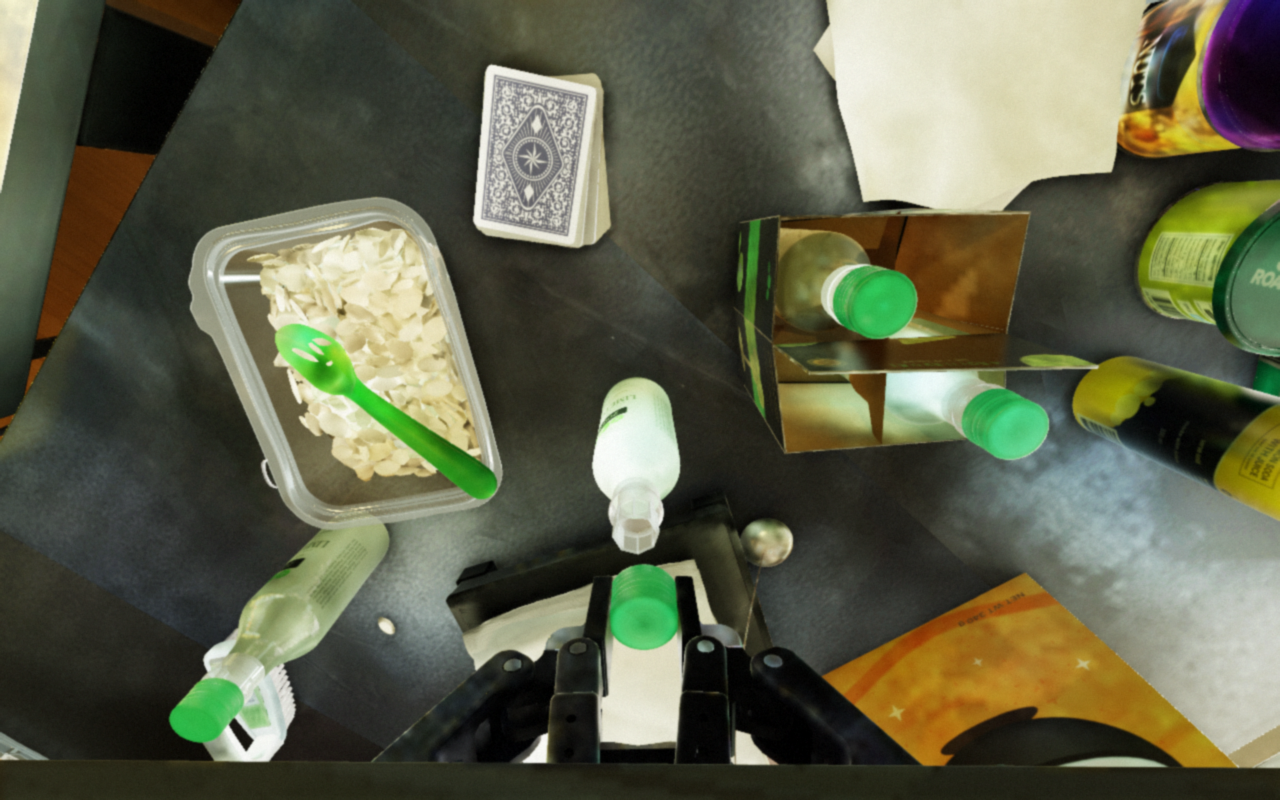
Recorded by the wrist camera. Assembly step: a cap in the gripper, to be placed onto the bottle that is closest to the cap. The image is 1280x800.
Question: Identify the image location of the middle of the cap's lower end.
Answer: [643, 589]
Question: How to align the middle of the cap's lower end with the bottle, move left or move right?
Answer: Left
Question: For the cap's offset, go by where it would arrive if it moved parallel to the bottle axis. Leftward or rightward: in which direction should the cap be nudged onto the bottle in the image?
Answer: Leftward
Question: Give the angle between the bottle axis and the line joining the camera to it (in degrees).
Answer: 33
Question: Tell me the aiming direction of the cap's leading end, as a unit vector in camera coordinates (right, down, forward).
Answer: [0.01, -0.33, 0.95]
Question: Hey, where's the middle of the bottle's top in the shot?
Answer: [635, 534]
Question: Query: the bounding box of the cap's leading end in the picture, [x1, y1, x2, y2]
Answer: [611, 562, 676, 616]
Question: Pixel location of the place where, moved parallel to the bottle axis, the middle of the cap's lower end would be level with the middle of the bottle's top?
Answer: [643, 545]
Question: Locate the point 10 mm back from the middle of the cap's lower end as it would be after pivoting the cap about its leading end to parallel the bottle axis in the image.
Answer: [644, 608]
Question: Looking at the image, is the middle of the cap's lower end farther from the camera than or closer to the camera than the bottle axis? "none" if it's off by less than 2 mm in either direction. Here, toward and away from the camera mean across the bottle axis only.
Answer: Farther
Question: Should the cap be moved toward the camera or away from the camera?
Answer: toward the camera
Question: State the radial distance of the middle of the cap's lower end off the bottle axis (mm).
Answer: 6.4
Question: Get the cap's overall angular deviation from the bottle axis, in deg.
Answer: 1
